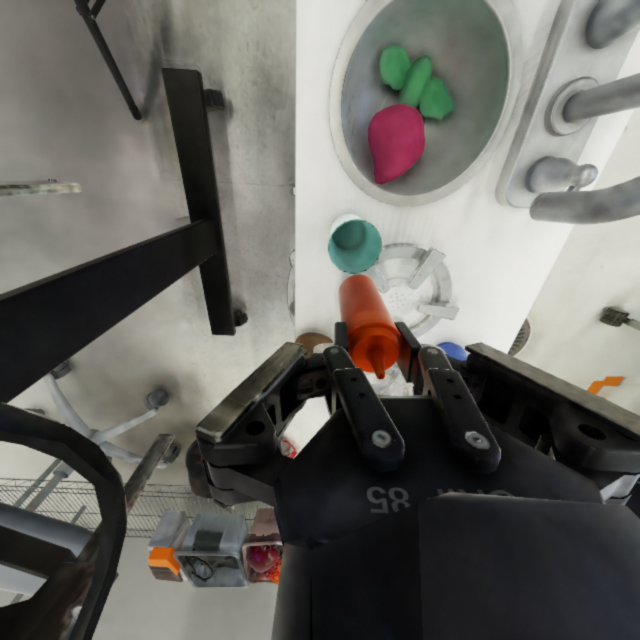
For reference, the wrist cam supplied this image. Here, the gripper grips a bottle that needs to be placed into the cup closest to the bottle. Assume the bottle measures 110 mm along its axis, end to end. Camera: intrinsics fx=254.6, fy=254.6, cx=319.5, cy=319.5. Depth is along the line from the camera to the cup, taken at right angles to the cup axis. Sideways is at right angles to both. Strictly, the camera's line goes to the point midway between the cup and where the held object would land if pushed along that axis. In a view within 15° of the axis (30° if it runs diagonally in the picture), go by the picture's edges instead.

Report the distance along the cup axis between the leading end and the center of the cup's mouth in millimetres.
Unclear at this size: probably 12 to 36 mm. A closer look would settle it.
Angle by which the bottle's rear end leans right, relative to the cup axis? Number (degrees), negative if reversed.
-0.1
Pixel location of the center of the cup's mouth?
(354, 248)
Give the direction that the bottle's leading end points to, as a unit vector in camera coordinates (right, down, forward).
[0.02, -0.49, 0.87]
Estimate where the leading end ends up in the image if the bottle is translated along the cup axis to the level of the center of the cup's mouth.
(355, 284)
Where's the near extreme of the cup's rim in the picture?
(346, 222)
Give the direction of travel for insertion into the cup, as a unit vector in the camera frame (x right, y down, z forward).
[0.01, -0.49, 0.87]
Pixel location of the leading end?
(357, 292)
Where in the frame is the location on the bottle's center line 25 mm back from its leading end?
(360, 304)
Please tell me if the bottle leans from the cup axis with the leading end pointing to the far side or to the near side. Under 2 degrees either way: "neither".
neither
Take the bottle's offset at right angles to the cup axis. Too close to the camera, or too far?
Too far.
